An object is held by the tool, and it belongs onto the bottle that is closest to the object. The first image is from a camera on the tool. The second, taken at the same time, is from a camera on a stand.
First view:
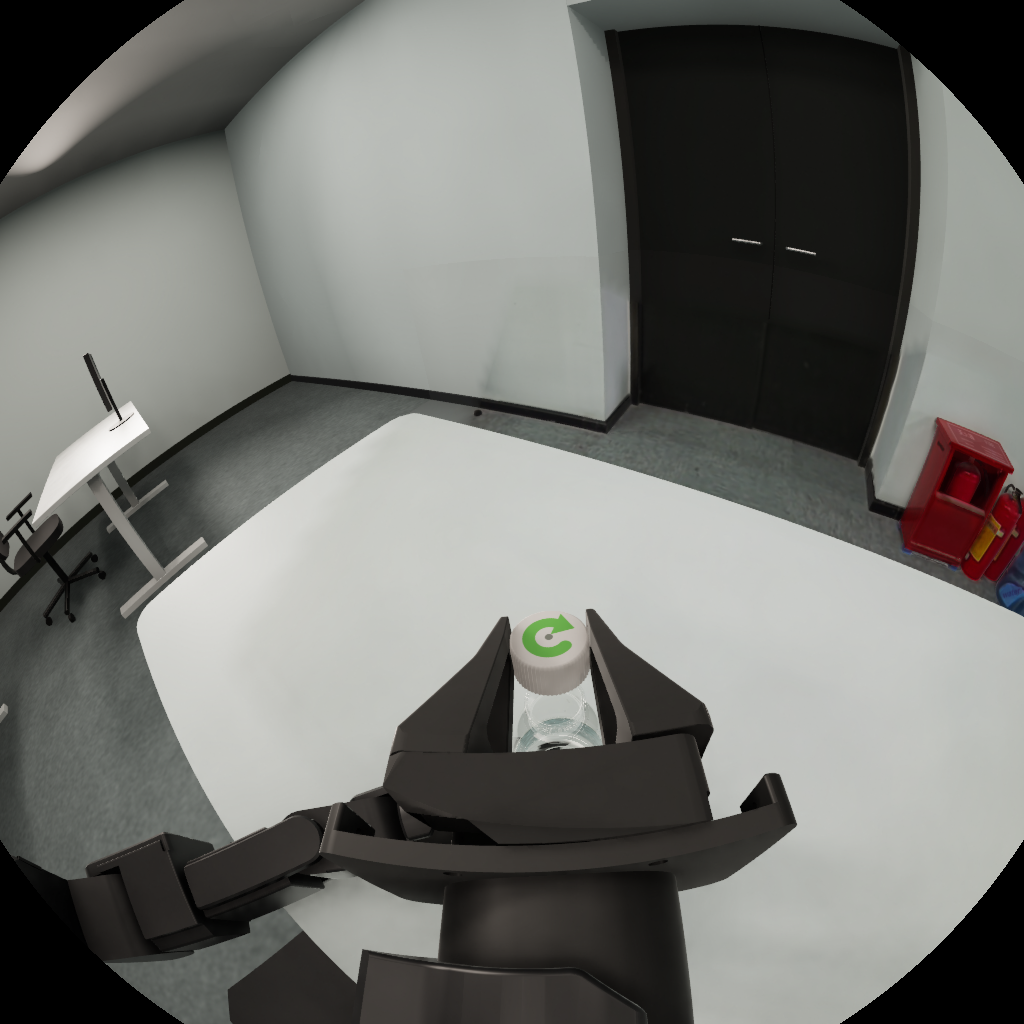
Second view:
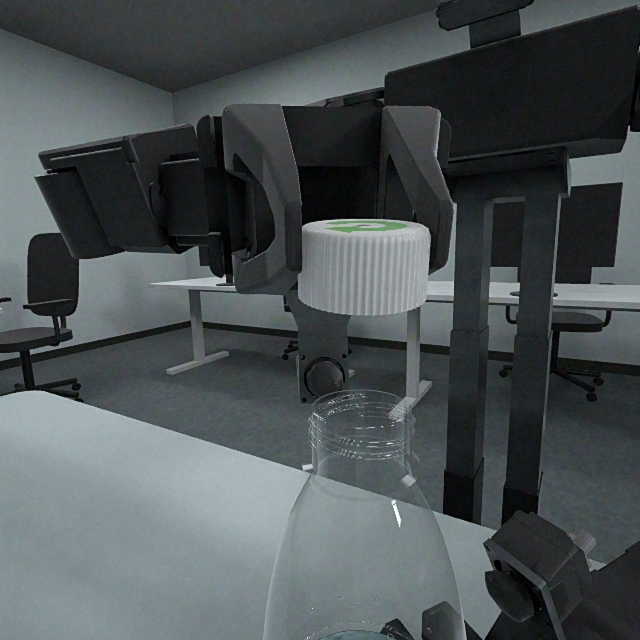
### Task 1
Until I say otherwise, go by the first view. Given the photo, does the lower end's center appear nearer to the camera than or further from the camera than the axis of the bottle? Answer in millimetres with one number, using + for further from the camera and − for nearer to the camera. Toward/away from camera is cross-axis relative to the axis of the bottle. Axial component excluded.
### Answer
3

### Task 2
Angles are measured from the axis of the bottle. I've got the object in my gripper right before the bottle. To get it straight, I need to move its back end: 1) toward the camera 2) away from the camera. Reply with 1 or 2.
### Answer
1

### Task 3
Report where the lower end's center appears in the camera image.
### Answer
(551, 664)

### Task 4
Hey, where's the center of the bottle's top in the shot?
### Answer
(554, 700)

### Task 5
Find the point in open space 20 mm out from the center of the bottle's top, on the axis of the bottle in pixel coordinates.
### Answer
(552, 681)

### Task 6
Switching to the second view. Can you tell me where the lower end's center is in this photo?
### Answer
(361, 294)

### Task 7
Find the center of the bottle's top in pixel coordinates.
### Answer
(360, 406)

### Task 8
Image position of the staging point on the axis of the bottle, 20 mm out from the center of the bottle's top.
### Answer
(360, 333)

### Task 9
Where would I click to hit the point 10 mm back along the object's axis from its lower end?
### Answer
(362, 254)

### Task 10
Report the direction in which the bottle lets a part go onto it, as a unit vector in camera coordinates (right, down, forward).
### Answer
[0.03, 0.98, 0.18]

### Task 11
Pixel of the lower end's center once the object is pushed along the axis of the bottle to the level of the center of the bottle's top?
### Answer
(362, 409)

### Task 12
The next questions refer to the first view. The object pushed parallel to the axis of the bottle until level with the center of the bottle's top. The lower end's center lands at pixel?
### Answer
(554, 694)

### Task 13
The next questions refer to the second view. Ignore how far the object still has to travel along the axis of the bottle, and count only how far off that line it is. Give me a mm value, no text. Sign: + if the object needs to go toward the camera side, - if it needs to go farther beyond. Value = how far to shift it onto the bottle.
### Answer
-3

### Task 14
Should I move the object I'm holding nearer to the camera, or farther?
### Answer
I should move it farther.

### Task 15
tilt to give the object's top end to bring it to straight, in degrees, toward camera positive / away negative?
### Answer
-10°

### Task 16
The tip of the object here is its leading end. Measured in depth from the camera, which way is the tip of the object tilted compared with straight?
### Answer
Away from the camera
